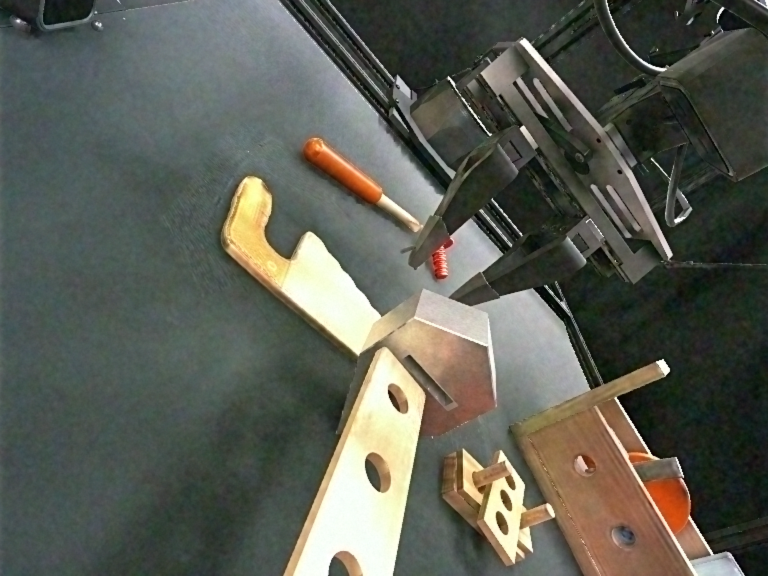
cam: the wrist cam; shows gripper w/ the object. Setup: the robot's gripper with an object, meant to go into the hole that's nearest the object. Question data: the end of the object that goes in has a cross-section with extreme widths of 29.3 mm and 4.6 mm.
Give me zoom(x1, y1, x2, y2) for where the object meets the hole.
zoom(170, 206, 540, 576)
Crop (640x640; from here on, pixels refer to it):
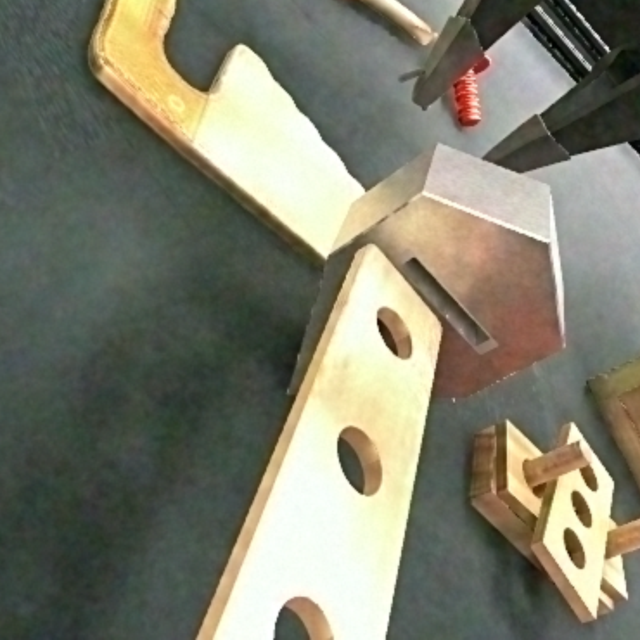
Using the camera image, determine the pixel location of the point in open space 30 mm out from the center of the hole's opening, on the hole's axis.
[429, 387]
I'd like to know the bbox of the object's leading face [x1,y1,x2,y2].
[358, 239, 442, 331]
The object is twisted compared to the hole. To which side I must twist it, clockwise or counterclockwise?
Counterclockwise
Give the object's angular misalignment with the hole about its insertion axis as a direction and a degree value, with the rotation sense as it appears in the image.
clockwise 2 deg
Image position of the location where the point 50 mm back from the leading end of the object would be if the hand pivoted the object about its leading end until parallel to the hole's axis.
[356, 442]
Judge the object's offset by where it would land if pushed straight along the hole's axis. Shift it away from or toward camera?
Away
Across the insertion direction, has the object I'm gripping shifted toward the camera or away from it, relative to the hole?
It has shifted toward the camera.
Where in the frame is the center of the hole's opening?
[445, 302]
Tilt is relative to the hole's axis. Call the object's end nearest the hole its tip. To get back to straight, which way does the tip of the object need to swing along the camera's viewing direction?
Toward the camera
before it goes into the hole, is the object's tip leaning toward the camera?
no
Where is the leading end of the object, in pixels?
[400, 286]
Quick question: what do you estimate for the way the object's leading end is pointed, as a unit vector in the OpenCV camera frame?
[0.19, -0.38, 0.90]
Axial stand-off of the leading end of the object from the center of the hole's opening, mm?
2.3 mm
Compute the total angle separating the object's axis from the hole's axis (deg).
3°
